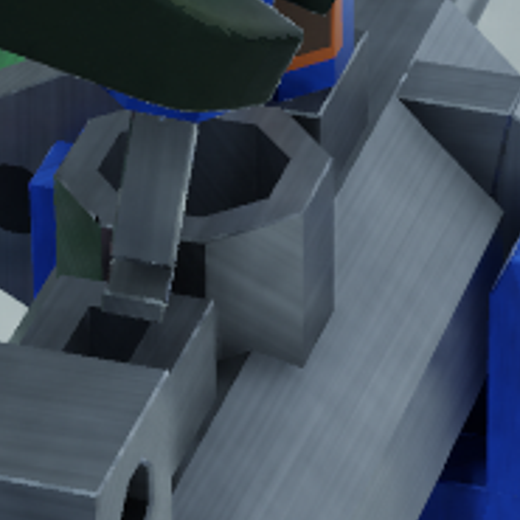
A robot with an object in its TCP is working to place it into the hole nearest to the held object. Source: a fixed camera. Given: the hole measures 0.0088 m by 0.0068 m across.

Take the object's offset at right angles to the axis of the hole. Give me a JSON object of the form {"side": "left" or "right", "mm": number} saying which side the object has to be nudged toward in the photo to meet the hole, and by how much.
{"side": "left", "mm": 3}
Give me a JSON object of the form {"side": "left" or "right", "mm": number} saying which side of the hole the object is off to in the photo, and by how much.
{"side": "right", "mm": 3}
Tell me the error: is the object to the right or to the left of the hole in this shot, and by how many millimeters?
To the right, 3 millimeters
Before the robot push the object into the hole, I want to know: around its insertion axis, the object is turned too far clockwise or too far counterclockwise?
Too far counterclockwise
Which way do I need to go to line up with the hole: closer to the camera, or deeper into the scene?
Deeper into the scene.
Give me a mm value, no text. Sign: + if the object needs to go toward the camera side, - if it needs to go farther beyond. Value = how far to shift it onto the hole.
-2
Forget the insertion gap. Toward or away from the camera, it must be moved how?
Away from the camera
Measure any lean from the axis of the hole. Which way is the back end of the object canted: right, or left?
It's canted right.
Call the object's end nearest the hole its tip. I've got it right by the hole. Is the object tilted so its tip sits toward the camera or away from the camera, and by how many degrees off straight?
Tip away from the camera, 4°
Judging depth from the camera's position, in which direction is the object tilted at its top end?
Toward the camera's position
